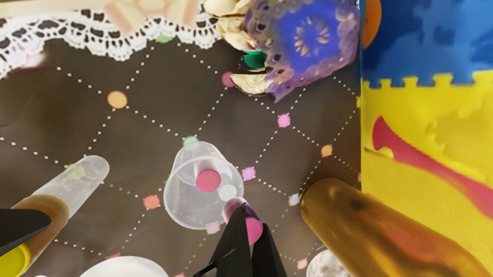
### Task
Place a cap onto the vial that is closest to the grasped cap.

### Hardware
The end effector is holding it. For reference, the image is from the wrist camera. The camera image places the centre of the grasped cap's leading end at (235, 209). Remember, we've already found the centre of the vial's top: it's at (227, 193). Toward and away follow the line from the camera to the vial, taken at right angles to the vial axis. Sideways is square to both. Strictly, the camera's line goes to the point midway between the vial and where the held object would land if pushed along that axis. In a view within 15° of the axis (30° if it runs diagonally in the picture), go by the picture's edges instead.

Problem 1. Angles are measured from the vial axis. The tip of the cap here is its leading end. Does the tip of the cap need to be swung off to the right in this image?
Yes.
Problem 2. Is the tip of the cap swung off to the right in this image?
No.
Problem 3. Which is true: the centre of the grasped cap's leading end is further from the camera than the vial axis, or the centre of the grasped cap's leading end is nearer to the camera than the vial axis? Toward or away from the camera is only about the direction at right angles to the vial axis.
further
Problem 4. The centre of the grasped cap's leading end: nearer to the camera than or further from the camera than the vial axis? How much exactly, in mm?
2.1 mm further
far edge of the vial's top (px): (231, 200)
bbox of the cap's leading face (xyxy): [222, 196, 248, 222]
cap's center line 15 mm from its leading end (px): (243, 222)
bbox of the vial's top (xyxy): [219, 184, 236, 201]
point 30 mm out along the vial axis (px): (238, 217)
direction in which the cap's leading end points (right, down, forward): [-0.33, -0.16, 0.93]
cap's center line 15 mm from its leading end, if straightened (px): (241, 224)
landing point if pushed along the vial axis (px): (229, 195)
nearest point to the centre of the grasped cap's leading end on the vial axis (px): (234, 207)
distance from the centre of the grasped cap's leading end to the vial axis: 2.1 mm
